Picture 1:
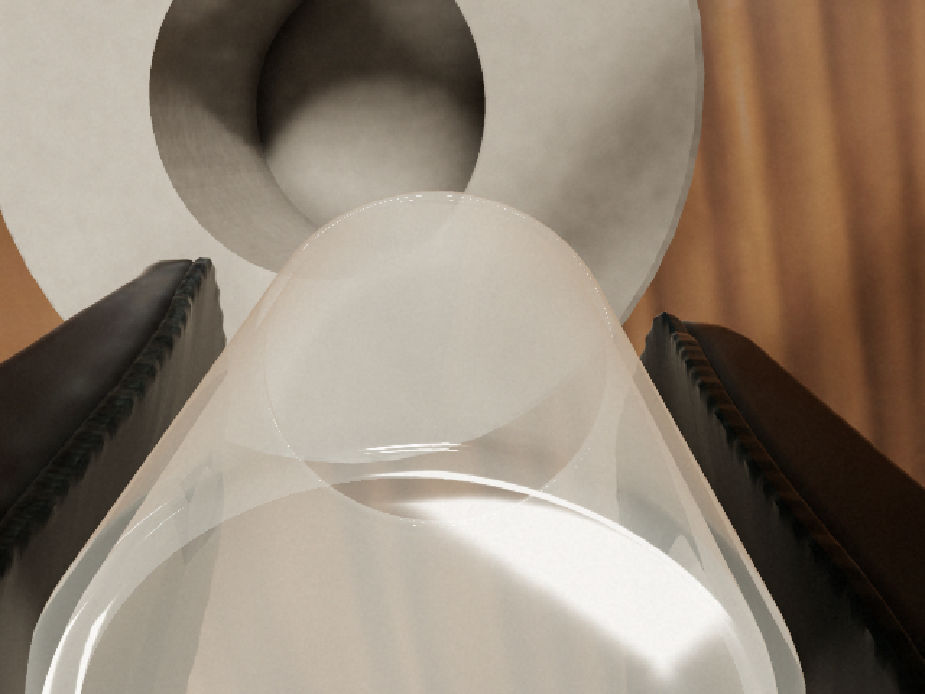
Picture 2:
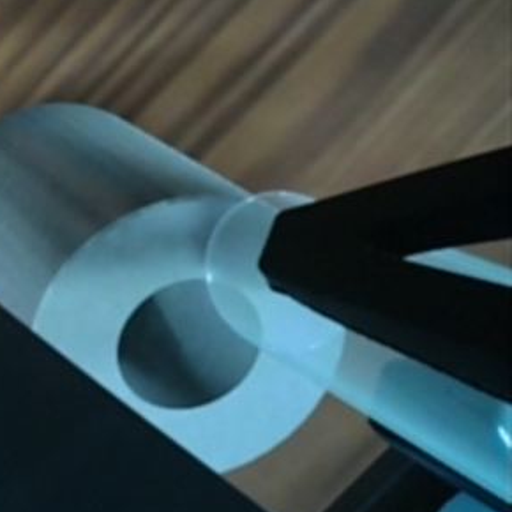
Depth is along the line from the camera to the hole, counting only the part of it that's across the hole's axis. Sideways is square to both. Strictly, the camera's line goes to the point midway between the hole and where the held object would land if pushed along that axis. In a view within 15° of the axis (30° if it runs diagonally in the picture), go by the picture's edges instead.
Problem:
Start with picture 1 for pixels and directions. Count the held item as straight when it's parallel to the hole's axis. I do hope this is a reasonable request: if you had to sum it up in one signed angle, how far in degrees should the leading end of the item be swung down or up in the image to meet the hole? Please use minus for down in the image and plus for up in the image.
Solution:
-10.0°
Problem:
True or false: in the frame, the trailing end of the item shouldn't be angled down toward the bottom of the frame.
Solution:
True
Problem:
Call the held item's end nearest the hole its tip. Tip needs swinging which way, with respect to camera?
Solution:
Toward the camera.
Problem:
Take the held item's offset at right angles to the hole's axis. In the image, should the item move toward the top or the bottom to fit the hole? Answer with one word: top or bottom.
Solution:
top
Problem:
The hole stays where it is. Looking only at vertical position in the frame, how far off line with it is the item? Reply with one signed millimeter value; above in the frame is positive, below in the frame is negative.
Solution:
-24 mm
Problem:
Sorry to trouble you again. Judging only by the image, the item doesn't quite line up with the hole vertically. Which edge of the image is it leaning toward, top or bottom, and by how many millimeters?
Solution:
Bottom, 24 mm
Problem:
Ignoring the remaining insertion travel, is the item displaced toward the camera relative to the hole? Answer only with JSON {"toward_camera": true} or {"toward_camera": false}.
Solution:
{"toward_camera": true}
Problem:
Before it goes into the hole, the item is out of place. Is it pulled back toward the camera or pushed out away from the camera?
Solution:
Pulled back
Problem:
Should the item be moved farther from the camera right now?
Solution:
Yes
